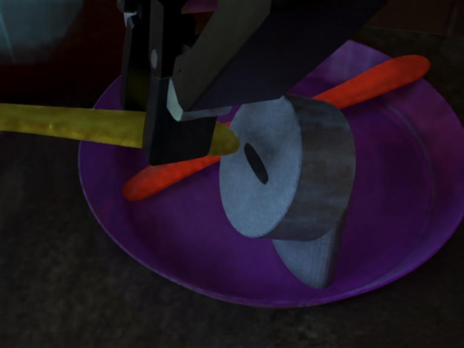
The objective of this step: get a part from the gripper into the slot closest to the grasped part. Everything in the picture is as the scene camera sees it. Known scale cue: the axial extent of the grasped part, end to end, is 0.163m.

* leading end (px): (237, 138)
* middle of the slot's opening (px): (255, 163)
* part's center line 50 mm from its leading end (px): (107, 129)
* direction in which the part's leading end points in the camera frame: [0.85, 0.03, 0.52]
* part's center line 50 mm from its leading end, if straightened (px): (107, 116)
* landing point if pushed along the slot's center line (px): (267, 143)
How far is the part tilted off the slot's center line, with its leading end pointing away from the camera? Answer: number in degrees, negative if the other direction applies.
1
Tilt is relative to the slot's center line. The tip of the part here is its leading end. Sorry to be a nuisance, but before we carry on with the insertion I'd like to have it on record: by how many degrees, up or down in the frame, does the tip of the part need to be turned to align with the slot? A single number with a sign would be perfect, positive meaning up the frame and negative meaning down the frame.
-5°
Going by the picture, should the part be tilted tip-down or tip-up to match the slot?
tip-down
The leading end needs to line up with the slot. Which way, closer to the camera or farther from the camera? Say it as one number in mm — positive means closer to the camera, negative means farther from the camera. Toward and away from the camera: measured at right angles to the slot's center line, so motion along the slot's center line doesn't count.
-5.8
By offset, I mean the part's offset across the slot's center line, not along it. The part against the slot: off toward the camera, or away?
toward the camera
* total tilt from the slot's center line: 5°
